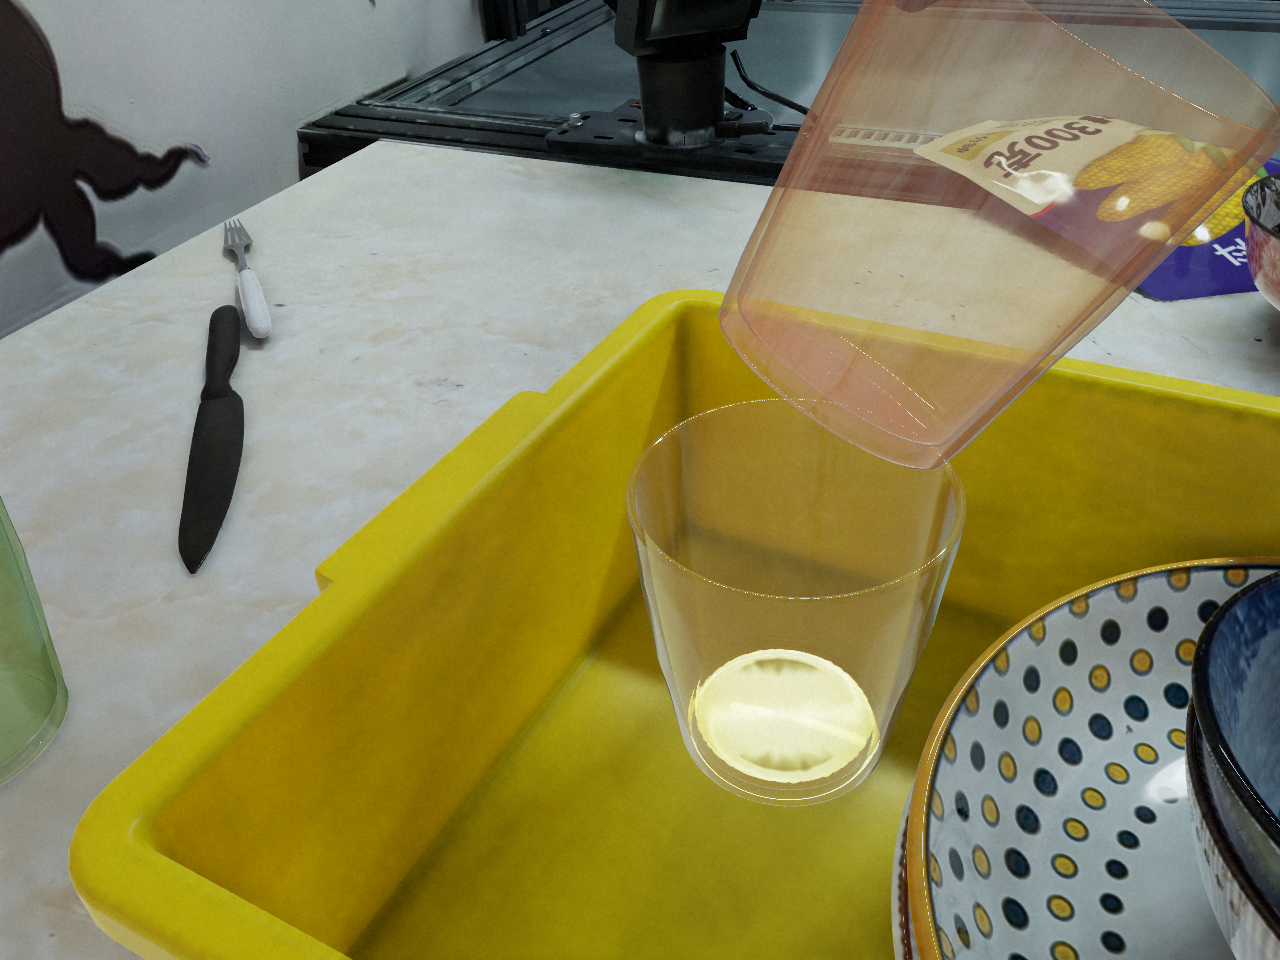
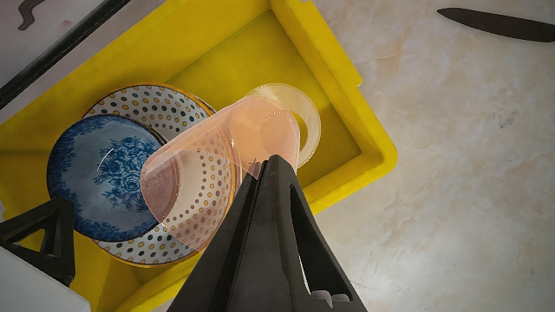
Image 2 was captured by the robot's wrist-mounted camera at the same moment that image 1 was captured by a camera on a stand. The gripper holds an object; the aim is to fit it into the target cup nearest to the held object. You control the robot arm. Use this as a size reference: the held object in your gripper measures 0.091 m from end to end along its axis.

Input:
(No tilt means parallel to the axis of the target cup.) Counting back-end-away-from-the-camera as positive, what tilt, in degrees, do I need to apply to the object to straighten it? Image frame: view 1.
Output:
-14 degrees
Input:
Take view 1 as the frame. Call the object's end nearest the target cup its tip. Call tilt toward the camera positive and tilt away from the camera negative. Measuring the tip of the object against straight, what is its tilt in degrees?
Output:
+14°
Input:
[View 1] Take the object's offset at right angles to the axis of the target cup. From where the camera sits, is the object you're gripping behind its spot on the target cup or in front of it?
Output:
In front
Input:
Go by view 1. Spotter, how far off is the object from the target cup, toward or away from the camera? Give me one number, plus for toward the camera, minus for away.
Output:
+1 mm
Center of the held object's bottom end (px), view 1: [828, 387]
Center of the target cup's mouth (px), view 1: [792, 486]
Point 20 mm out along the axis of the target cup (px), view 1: [795, 419]
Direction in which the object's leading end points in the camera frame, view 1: [-0.50, 0.76, 0.42]
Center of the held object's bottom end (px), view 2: [262, 131]
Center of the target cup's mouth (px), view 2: [274, 128]
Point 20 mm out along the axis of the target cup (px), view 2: [271, 126]
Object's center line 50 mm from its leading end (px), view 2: [239, 168]
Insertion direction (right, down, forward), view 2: [0.12, -0.02, 0.99]
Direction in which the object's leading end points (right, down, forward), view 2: [0.26, -0.55, 0.79]
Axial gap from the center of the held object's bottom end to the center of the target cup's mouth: 30 mm
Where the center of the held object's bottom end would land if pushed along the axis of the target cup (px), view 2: [268, 134]
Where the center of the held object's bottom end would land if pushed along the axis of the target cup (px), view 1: [821, 491]
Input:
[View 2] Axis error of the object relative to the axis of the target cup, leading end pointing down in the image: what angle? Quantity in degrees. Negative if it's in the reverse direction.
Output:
-32
